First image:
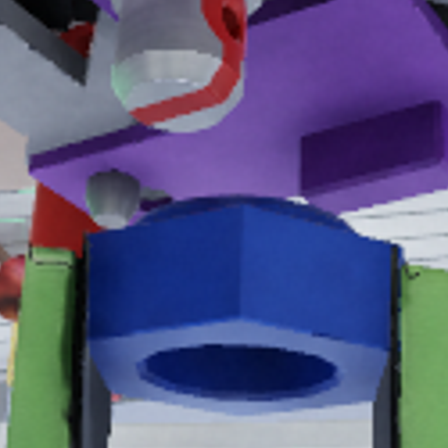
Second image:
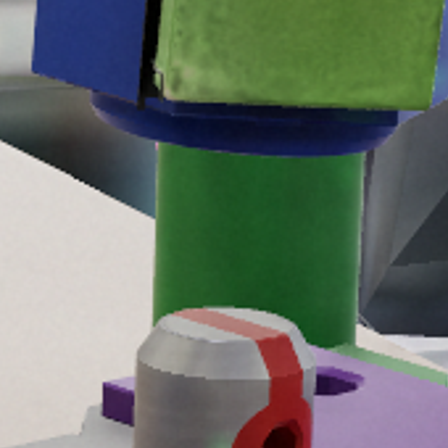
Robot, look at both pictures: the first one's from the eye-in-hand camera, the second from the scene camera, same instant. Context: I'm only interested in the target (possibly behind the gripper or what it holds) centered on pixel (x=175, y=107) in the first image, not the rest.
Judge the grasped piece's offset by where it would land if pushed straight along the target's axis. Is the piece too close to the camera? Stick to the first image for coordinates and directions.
No.
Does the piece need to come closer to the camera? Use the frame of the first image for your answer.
Yes.
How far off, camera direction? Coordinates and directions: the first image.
2 mm too far from the camera.
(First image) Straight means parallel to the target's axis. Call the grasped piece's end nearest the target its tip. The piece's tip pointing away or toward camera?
toward
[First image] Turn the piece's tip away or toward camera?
away
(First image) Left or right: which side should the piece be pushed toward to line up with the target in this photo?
left
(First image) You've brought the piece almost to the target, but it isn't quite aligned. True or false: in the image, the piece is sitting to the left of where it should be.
False
